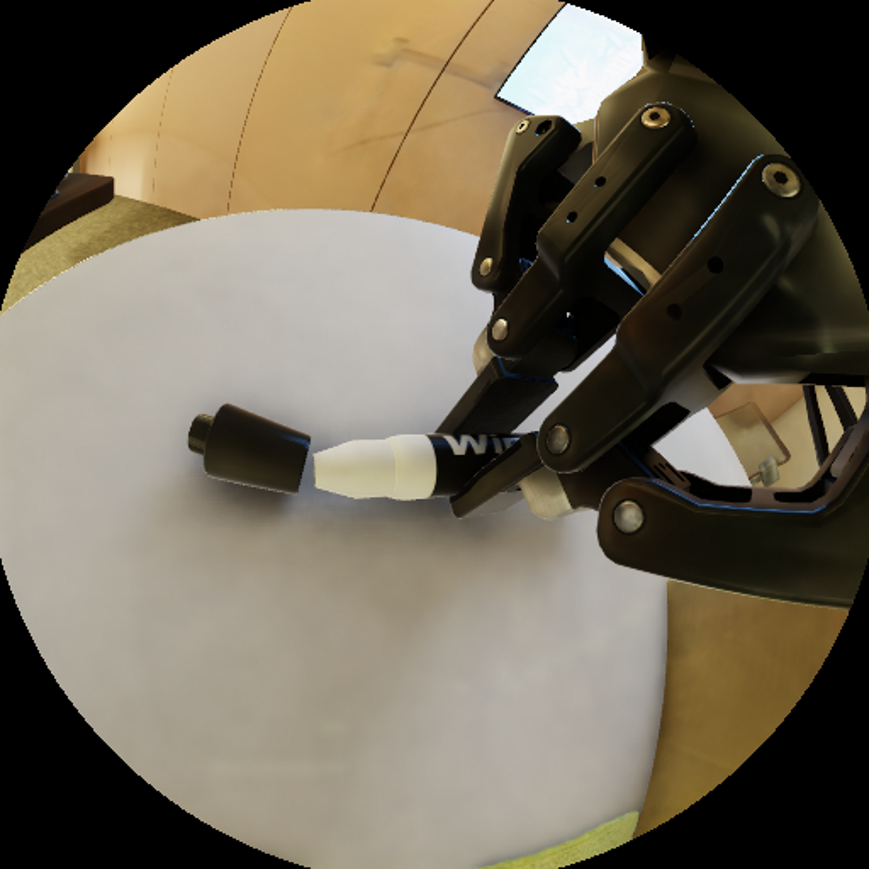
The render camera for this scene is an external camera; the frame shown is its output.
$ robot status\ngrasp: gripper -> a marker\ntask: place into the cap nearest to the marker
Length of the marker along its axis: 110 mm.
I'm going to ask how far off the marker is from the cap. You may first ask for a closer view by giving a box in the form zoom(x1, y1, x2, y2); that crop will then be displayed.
zoom(260, 380, 500, 620)
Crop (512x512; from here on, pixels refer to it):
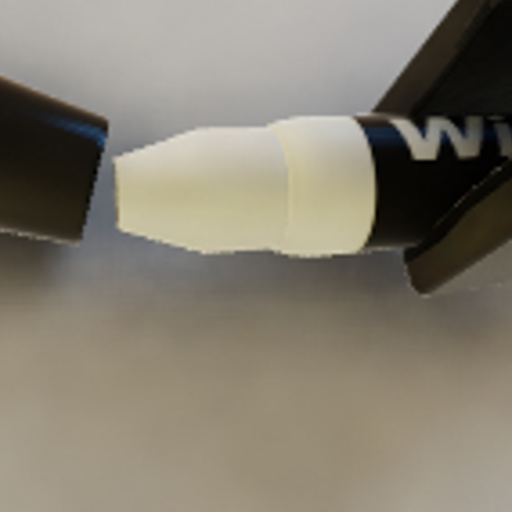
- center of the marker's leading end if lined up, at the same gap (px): (116,188)
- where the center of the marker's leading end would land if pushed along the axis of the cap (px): (89,186)
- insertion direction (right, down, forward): [-0.90, -0.27, -0.35]
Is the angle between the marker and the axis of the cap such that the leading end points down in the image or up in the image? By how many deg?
16 deg down
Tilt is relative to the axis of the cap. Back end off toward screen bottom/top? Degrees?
Toward screen top, 16°
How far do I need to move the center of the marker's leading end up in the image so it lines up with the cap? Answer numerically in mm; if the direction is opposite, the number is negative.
1
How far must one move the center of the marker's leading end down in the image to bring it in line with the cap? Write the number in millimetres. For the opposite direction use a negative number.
-1
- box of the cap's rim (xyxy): [77, 121, 107, 241]
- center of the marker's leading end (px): (115,193)
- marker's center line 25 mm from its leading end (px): (319,186)
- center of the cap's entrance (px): (91,181)
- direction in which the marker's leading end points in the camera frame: [-0.90, 0.00, -0.43]
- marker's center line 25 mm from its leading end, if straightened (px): (317,244)
